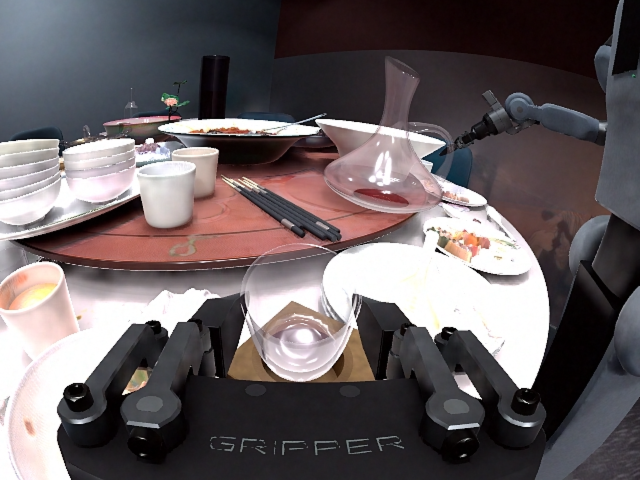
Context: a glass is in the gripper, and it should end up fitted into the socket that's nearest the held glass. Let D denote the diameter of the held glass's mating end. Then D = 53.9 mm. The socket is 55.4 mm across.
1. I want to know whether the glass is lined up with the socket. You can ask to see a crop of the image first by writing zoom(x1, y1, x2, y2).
zoom(170, 180, 430, 440)
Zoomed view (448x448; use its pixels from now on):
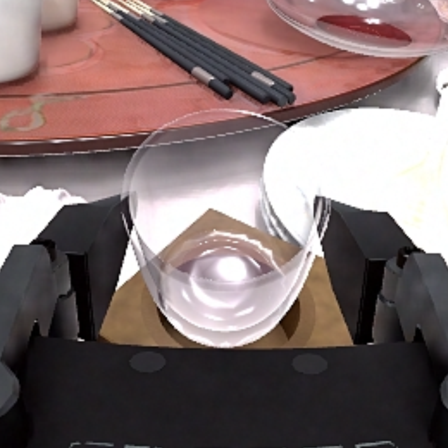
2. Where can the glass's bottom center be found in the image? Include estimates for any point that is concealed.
[223, 285]
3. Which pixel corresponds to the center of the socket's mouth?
[228, 303]
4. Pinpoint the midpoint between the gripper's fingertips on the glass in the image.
[225, 202]
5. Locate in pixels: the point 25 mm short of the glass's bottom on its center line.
[224, 258]
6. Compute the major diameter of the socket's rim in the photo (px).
145
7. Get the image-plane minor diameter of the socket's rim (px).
106
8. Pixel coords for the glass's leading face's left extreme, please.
[158, 277]
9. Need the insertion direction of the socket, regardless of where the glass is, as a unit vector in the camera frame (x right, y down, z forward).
[-0.11, 0.89, 0.44]
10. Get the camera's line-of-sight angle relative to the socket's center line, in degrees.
41
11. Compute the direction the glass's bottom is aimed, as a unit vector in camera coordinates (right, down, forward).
[-0.07, 0.66, 0.75]
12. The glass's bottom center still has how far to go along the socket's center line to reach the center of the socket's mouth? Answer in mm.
10.3 mm
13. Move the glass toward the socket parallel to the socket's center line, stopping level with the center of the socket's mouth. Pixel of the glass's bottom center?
[221, 303]
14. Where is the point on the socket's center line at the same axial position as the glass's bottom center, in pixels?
[231, 285]
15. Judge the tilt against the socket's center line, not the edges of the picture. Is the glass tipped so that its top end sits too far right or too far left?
left
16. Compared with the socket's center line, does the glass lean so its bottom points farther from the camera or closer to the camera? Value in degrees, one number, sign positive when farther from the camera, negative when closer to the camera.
+22
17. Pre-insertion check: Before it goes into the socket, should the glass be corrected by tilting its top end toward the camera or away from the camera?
Its top end should be tilted 22° away from the camera.
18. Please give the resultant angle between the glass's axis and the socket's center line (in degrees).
22
